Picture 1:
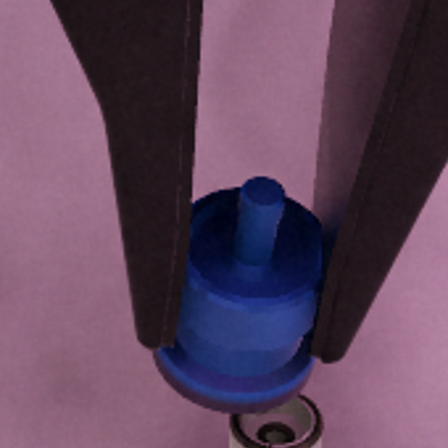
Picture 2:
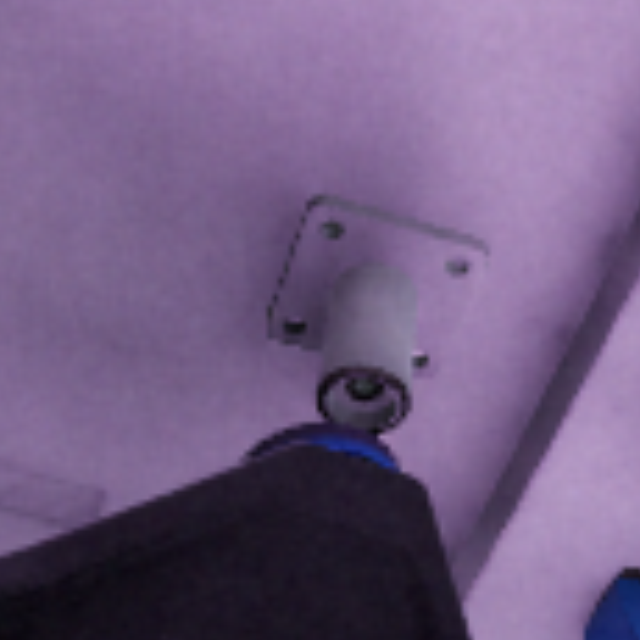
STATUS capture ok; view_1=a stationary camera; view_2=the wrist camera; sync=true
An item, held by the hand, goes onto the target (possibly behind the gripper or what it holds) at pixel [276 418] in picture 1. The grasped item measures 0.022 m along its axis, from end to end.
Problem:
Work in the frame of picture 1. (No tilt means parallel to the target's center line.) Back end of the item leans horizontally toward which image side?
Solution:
Right
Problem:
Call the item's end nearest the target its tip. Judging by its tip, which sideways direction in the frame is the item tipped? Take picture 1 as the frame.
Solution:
Left
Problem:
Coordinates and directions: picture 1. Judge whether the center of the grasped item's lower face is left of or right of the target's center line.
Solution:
Left
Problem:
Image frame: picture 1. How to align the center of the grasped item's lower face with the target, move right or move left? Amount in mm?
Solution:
Right, 4.2 mm
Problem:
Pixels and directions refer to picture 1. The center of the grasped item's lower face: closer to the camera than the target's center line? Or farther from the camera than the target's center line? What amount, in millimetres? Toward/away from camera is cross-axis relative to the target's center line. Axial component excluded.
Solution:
Farther, 1.6 mm
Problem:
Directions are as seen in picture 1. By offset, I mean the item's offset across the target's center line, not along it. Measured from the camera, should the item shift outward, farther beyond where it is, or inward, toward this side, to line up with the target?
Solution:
Inward
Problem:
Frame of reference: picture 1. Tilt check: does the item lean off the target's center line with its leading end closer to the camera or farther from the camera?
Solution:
Farther
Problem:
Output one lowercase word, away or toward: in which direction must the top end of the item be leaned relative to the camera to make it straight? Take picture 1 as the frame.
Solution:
away
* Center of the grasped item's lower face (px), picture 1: [233, 350]
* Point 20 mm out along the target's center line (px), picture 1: [287, 255]
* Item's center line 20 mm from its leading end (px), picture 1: [260, 207]
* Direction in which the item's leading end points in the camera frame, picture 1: [-0.21, 0.56, 0.80]
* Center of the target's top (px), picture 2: [362, 404]
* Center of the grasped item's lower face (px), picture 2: [316, 478]
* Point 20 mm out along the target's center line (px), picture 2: [343, 573]
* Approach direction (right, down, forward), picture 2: [0.10, -0.52, 0.85]
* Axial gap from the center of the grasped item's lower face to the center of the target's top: 6.7 mm
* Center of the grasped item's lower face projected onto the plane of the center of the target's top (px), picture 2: [323, 425]
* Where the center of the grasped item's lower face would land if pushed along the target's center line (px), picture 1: [231, 403]
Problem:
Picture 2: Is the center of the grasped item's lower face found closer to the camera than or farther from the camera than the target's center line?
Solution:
Farther
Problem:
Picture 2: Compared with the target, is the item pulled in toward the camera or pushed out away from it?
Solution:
Pushed out
